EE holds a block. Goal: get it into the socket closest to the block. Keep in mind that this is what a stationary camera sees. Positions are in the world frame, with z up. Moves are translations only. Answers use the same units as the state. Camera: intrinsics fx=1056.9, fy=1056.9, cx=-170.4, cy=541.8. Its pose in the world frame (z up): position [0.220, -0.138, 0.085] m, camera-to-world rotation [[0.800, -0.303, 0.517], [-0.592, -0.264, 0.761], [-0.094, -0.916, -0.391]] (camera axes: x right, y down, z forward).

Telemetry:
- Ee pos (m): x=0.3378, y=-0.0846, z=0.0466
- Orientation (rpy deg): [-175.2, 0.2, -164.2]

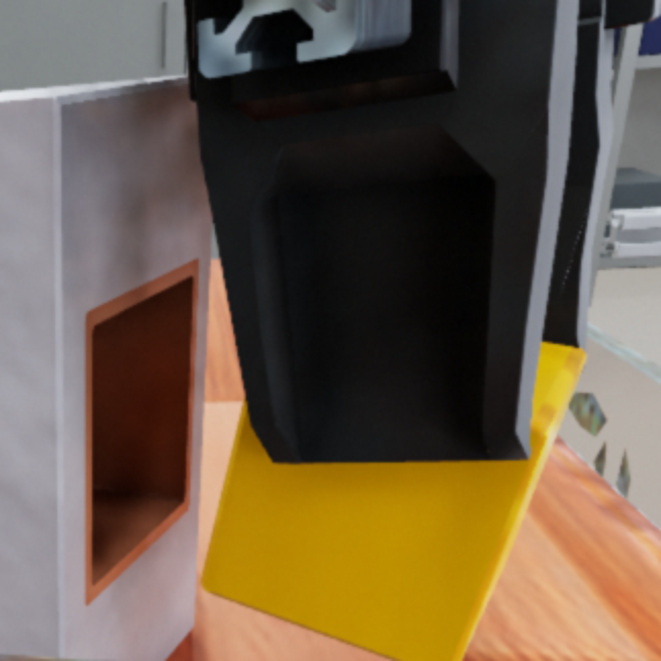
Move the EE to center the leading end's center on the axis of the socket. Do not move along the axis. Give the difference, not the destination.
x=0.0004, y=0.0001, z=0.0001
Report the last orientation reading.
[-175.2, 0.2, -164.2]
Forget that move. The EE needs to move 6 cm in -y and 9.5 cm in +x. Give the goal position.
x=0.4328, y=-0.1446, z=0.0466
